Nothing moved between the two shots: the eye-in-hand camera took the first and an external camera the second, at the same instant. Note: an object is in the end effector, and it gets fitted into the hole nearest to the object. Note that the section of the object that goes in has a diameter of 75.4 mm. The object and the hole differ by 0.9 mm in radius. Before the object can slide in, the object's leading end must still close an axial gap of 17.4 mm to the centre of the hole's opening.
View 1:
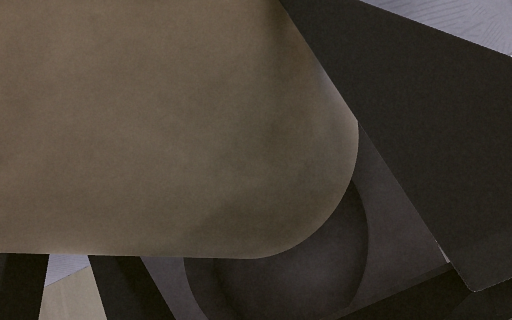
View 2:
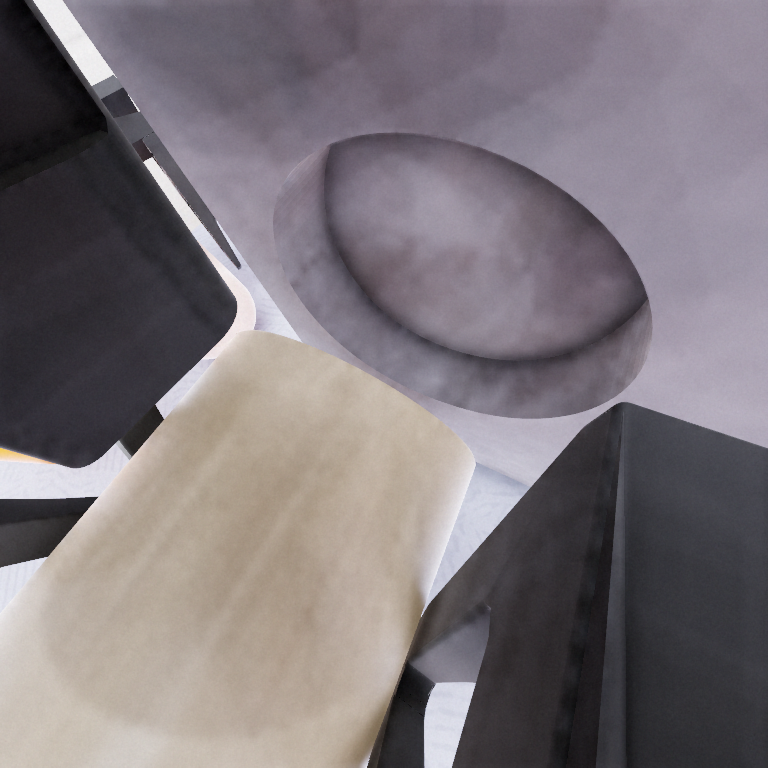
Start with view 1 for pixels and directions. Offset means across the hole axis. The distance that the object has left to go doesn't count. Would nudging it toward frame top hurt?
Yes

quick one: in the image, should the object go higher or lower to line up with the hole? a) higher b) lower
b

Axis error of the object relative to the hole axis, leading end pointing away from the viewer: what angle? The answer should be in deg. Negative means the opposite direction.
+1
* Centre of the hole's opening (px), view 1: [263, 236]
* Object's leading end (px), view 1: [252, 148]
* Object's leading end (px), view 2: [355, 408]
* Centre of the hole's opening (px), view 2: [425, 333]
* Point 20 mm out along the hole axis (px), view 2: [385, 408]
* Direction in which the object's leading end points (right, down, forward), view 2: [0.46, -0.83, 0.32]
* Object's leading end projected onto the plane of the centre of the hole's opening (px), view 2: [381, 361]
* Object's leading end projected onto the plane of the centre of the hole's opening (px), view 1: [276, 160]
